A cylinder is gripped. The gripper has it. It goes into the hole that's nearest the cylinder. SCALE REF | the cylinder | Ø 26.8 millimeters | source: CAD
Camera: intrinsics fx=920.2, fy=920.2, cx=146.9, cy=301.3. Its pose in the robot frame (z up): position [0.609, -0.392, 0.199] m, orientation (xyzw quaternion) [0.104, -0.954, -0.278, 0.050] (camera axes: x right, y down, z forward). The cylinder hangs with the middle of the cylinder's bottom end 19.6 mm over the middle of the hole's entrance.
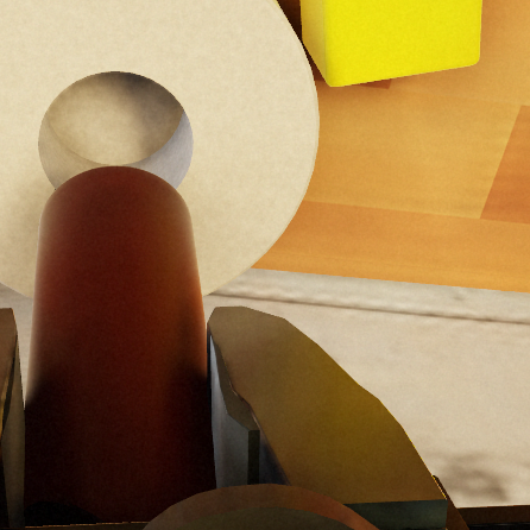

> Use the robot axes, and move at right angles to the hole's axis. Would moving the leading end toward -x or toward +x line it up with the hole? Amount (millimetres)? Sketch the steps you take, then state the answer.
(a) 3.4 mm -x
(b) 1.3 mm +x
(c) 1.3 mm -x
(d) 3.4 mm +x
Move to the right ≈ 0.3 mm, along [-0.97, -0.22, 0.00]
Move away from the viewer ≈ -7.1 mm, along [-0.22, 0.97, 0.00]
x: 0.3 × -0.97 + -7.1 × -0.22 = 1.3 mm
Final answer: b
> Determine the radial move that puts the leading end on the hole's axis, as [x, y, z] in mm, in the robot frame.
[1.3, -6.9, 0.0]
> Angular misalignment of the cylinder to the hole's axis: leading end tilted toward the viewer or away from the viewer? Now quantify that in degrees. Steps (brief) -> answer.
Leading end at (115, 228)
50 mm back along its center line: (121, 450)
If it were straight, that would be at (118, 411)
The difference has a component of 41.8 px away from the viewer
At about 5.78 px/mm, that's 41.8 / 5.78 = 7.2 mm
Its tail end leans asin(7.2 / 50) = 8° that way, so its leading end points toward the viewer
Final answer: 8 degrees toward
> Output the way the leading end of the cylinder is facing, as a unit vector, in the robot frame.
[0.04, -0.14, -0.99]
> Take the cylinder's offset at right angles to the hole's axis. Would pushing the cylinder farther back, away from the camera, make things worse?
Yes
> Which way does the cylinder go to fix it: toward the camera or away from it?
Toward the camera, 7.1 mm.
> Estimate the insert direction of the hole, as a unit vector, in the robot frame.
[0.00, 0.00, -1.00]
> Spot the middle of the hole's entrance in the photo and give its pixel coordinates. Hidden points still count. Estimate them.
(116, 146)
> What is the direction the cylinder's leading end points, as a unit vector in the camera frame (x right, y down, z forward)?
[-0.04, -0.66, 0.75]
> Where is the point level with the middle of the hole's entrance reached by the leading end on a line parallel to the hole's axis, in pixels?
(114, 180)
